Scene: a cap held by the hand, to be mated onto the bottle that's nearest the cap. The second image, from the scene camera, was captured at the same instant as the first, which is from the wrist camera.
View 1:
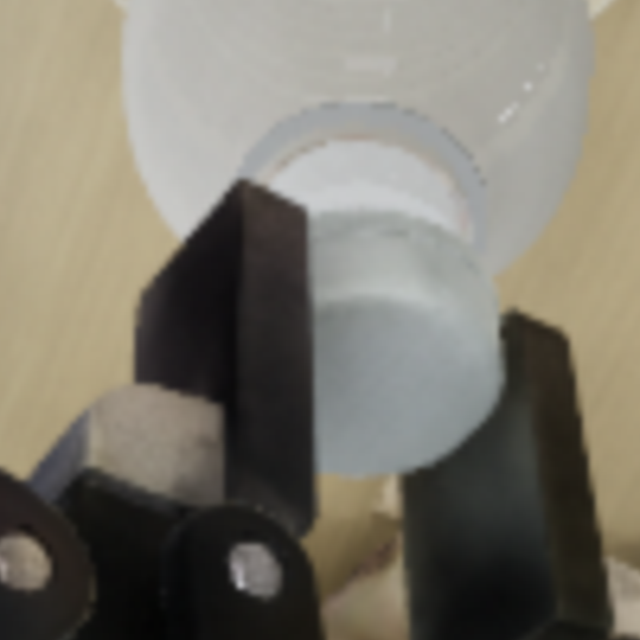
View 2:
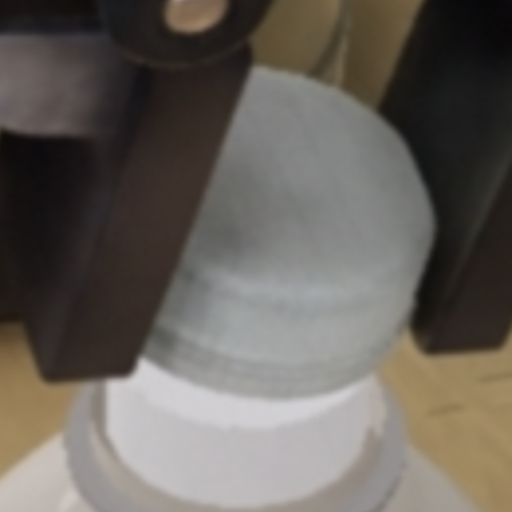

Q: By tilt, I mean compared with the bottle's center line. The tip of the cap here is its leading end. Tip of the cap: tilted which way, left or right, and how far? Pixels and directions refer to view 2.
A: 11° to the left
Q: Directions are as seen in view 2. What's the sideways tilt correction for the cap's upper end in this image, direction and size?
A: Left, 11°
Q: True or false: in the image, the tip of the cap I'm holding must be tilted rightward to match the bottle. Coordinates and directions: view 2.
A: True
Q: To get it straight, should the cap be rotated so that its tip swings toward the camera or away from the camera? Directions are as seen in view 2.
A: Toward the camera
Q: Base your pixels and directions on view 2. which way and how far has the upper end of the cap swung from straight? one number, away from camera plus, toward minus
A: -5°
